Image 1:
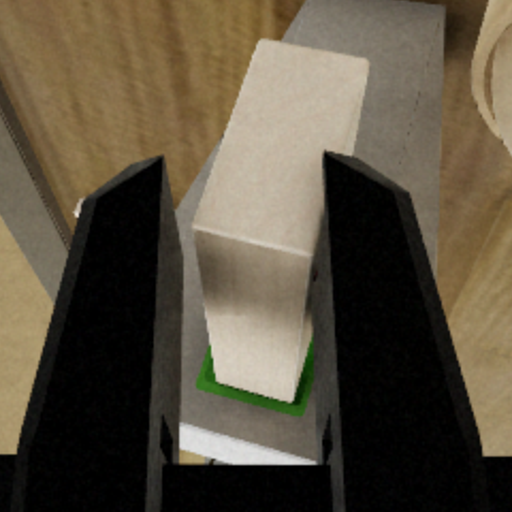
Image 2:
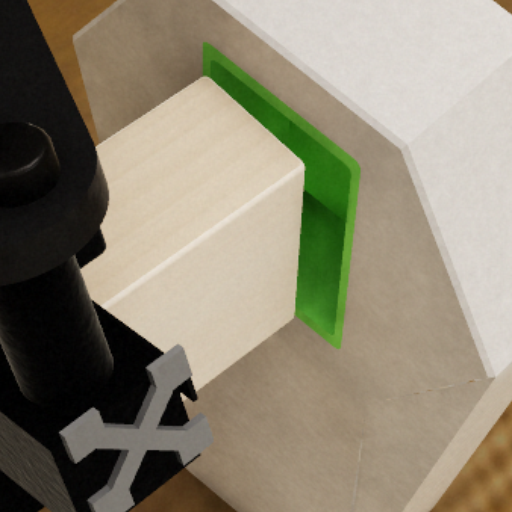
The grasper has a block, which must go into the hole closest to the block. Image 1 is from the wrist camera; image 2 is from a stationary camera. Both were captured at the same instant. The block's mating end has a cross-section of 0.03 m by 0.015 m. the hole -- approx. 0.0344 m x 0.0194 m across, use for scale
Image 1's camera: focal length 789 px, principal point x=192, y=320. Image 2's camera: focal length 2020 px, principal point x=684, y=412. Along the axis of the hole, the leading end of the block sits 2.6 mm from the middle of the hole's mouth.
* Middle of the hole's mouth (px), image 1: x=275, y=314
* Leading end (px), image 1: x=275, y=322
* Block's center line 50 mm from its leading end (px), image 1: x=281, y=182
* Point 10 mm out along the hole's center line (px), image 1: x=273, y=292
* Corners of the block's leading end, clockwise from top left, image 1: x=259, y=246, x=332, y=264, x=292, y=404, x=215, y=382
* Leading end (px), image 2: x=253, y=201
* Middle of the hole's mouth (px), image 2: x=276, y=205
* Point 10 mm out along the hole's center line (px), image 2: x=210, y=260
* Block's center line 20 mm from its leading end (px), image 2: x=106, y=304
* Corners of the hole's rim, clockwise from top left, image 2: x=210, y=56, x=351, y=169, x=333, y=337, x=210, y=237
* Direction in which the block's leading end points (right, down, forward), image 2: [0.65, -0.58, 0.48]
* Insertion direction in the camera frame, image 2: [0.60, -0.63, 0.48]
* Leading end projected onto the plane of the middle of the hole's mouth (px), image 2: x=271, y=186
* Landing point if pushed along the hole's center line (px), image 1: x=275, y=327
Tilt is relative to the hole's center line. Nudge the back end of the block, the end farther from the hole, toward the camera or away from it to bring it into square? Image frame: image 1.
Away from it
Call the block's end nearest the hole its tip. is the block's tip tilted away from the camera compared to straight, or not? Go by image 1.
yes
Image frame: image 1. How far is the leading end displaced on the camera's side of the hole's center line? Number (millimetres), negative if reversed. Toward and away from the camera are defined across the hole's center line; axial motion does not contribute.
2.9
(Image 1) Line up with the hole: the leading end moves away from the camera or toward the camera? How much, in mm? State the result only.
Away, 2.9 mm
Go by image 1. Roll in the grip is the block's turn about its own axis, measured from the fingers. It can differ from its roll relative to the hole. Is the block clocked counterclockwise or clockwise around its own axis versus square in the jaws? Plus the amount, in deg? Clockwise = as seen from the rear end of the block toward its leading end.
Clockwise, 17°
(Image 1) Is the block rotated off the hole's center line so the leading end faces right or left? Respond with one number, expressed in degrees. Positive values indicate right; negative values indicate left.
-3
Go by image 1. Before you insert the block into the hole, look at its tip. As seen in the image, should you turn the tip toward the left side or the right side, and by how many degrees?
The right side, 3 degrees
